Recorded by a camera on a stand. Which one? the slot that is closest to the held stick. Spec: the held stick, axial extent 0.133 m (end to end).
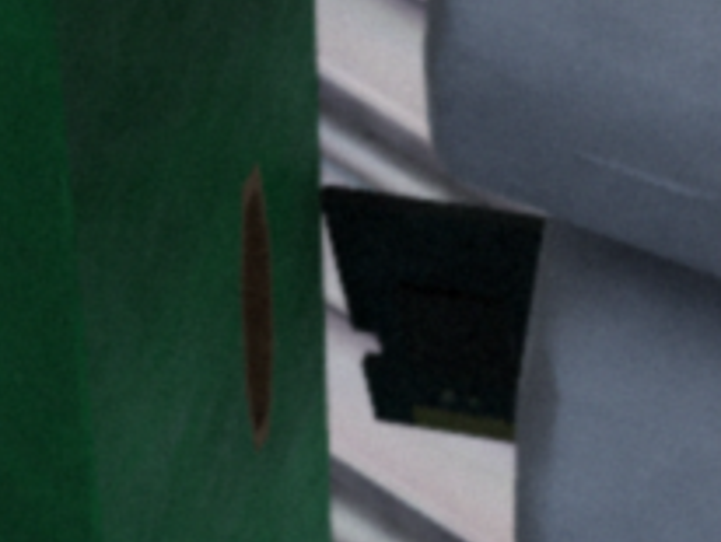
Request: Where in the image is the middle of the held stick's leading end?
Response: x=349, y=305
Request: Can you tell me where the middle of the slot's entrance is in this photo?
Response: x=257, y=313
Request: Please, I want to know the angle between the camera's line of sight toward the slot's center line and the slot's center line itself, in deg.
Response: 74
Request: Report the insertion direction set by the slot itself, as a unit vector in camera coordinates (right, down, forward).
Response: [-0.90, -0.36, 0.26]
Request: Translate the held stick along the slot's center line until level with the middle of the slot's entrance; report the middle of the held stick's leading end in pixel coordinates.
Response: x=317, y=292
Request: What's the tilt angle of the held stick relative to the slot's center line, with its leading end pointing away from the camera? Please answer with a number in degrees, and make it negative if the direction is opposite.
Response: 4
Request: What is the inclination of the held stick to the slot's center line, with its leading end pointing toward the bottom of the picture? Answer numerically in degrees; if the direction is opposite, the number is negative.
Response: 11
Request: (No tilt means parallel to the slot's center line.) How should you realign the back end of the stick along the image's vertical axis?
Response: Tilt it down
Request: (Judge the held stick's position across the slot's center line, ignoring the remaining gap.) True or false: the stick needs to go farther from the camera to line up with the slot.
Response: False
